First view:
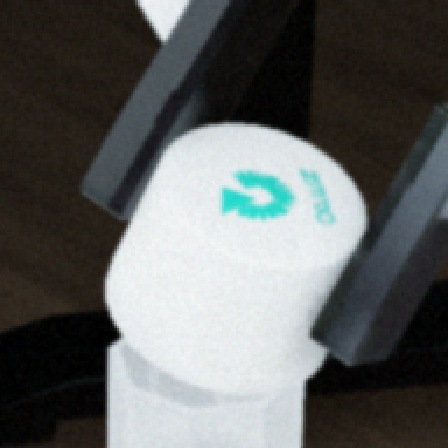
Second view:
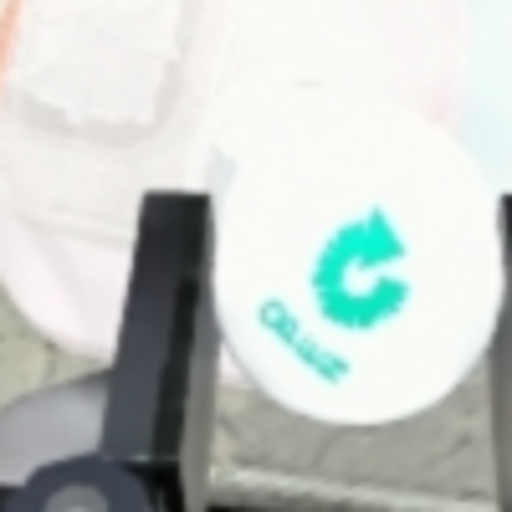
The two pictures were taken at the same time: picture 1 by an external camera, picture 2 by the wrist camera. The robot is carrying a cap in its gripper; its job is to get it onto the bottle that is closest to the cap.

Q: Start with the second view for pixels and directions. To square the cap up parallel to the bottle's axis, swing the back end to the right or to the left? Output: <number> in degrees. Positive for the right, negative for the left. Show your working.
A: Leading end at (359, 240)
20 mm back along its center line: (361, 283)
If it were straight, that would be at (415, 283)
The difference has a component of 52.0 px to the left
At about 9.13 px/mm, that's 52.0 / 9.13 = 5.7 mm
Its back end leans asin(5.7 / 20) = 17° that way, so its leading end points to the right
=> 17
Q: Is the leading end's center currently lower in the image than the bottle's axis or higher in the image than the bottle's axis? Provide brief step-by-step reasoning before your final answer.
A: Leading end at (359, 240), bottle at (345, 208)
Gap along the axis ≈ 6.3 mm
Pushed straight on, it lands at (344, 229)
Its miss has a component of 20.5 px toward the bottom of the picture
Scale that way ≈ 7.86 px/mm
Offset = 20.5 / 7.86 = 2.6 mm
=> Lower
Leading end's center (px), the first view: (217, 314)
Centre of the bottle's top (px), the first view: (206, 360)
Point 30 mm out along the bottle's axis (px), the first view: (212, 175)
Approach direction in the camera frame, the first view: [-0.08, 0.81, 0.59]
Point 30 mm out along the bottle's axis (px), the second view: (429, 268)
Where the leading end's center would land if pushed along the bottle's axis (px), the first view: (216, 351)
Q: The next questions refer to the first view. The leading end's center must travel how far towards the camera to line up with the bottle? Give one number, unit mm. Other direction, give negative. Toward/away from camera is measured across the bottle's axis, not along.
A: 2.2
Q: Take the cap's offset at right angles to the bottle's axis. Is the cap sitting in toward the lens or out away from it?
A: out
